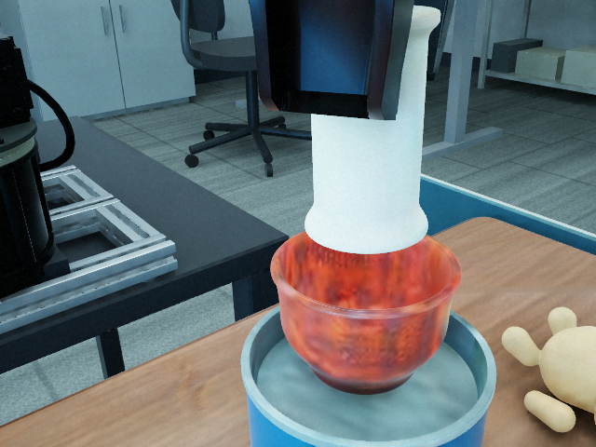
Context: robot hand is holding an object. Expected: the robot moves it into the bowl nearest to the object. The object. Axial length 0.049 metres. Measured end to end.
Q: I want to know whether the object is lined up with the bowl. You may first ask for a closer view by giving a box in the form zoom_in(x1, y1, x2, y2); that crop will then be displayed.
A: zoom_in(240, 110, 540, 410)
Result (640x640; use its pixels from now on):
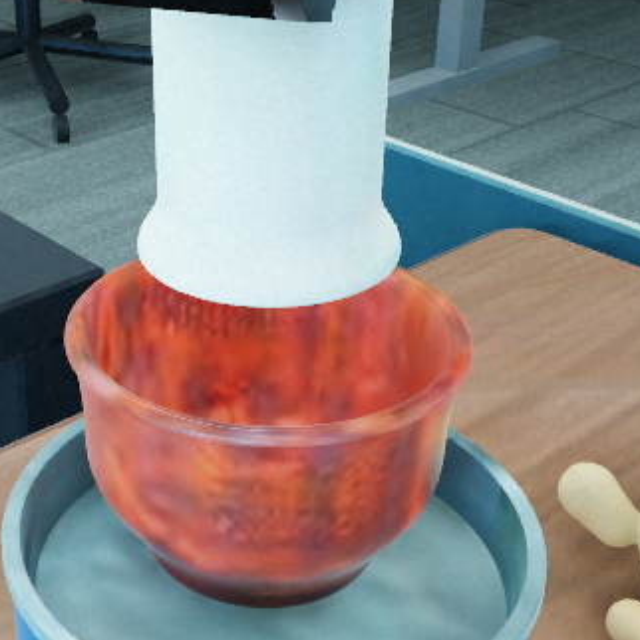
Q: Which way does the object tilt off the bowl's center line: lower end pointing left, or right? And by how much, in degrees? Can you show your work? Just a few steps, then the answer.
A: Lower end at (267, 247)
20 mm back along its center line: (269, 77)
If it were straight, that would be at (272, 78)
The difference has a component of 3.1 px left
At about 9.47 px/mm, that's 3.1 / 9.47 = 0.3 mm
Its top leans asin(0.3 / 20) = 1° that way, so its lower end points right
=> Right, 1°
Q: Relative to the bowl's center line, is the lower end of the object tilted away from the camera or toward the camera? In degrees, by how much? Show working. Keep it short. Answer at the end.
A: Lower end at (267, 247)
20 mm back along its center line: (269, 77)
If it were straight, that would be at (272, 78)
The difference has a component of 0.4 px away from the camera
At about 2.96 px/mm, that's 0.4 / 2.96 = 0.1 mm
Its top leans asin(0.1 / 20) = 0° that way
=> 0°
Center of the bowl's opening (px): (265, 321)
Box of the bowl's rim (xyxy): [85, 243, 451, 422]
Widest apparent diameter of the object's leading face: 262 px
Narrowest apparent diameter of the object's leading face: 111 px
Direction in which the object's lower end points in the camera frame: [0.04, 0.91, 0.42]
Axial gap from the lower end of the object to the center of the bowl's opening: 10.0 mm
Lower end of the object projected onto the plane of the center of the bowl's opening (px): (265, 325)
